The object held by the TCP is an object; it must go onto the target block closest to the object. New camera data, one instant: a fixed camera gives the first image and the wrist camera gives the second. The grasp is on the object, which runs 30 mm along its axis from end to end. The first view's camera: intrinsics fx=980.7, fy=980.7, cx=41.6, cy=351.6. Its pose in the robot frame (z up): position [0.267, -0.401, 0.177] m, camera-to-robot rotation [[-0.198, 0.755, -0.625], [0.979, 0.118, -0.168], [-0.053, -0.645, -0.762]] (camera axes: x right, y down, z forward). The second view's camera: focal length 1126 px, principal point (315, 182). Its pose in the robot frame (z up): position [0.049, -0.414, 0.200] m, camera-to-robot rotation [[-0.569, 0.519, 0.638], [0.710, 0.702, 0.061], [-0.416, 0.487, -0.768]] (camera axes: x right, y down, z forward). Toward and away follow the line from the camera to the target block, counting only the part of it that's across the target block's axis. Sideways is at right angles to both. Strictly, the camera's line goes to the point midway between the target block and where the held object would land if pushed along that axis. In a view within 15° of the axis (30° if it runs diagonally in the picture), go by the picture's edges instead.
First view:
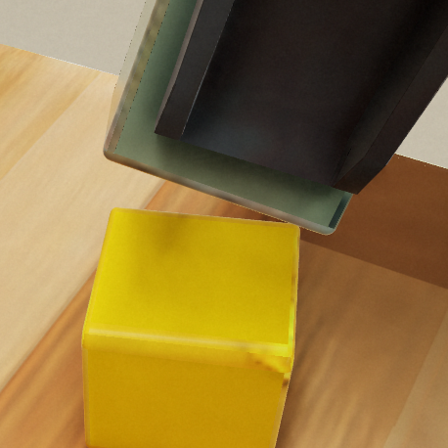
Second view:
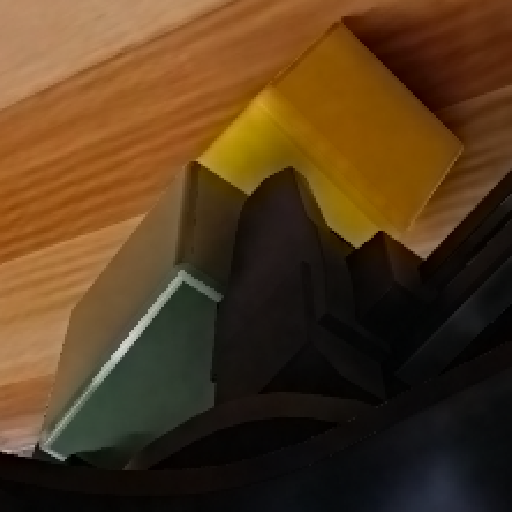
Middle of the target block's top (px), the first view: (196, 273)
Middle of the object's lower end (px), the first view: (210, 165)
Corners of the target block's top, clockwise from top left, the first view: (110, 201), (302, 219), (296, 358), (79, 333)
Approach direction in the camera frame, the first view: [0.05, 0.65, 0.76]
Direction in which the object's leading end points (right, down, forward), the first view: [-0.31, 0.83, 0.46]
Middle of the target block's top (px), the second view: (277, 215)
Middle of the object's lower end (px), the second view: (217, 290)
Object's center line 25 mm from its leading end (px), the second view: (214, 396)
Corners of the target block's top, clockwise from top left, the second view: (257, 92), (404, 238), (295, 323), (162, 193)
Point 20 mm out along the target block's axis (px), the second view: (213, 289)
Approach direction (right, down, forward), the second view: [0.42, -0.49, 0.77]
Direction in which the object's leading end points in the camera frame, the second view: [-0.06, -0.41, 0.91]
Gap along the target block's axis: 19.9 mm
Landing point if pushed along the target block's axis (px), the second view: (281, 216)
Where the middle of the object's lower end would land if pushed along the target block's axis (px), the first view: (199, 272)
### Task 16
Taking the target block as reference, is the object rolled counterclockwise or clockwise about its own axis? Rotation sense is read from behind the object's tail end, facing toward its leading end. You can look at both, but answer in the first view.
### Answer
Counterclockwise
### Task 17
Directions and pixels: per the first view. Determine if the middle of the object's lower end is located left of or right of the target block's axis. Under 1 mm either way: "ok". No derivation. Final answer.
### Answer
ok
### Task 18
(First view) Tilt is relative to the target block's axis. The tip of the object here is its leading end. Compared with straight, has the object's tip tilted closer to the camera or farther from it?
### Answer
Closer to the camera.
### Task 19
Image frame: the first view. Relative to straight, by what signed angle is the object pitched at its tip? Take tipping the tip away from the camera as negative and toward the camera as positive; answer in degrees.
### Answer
+24°
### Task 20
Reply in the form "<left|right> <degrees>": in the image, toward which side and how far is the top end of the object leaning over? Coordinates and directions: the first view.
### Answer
right 17
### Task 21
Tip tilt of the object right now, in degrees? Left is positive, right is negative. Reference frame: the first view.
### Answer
+17°
